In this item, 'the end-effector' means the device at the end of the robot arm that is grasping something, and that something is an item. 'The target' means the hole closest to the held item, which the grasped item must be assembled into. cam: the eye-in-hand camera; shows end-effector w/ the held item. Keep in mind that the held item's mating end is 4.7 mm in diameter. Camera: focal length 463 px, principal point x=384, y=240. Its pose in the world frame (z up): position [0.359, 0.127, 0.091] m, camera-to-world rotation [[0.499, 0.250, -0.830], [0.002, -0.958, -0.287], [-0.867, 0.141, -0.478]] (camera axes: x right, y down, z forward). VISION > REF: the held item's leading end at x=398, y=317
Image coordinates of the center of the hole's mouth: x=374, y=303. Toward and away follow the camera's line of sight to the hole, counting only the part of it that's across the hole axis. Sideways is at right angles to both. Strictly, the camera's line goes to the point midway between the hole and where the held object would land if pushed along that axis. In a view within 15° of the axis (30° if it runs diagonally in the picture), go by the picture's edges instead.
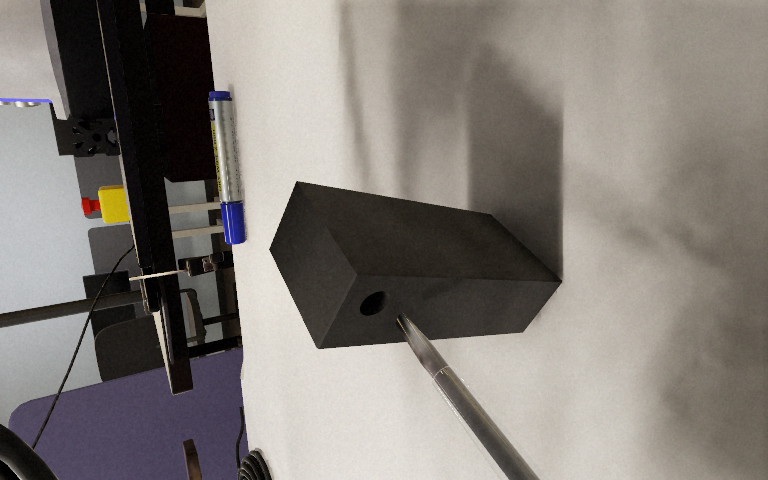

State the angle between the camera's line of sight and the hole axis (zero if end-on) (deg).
55.0°

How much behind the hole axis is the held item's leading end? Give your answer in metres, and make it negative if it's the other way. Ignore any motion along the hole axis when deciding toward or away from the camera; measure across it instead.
0.0047

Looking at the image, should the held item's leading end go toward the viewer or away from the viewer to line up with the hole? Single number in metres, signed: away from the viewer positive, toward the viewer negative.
-0.0047

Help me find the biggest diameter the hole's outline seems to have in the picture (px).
33 px

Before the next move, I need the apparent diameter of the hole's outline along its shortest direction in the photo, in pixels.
19 px

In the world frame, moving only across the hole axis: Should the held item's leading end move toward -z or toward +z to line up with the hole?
+z

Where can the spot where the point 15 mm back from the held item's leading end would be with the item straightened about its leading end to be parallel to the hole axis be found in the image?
x=443, y=383

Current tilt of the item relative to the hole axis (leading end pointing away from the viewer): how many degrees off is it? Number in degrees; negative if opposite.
0.4

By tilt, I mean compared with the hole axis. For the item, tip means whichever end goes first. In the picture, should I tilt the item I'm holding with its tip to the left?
No

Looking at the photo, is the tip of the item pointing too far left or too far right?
It's pointing too far left.

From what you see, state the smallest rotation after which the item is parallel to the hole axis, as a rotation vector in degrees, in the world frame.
[-1, -2, -2]

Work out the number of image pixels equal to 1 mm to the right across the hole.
5.6

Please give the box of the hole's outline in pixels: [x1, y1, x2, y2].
[359, 291, 389, 315]

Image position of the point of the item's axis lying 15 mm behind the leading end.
x=447, y=380

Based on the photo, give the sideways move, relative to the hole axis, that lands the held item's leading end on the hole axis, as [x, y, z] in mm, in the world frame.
[1.1, 2.5, 4.4]

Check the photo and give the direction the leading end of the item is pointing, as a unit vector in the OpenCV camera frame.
[-0.50, -0.57, 0.65]
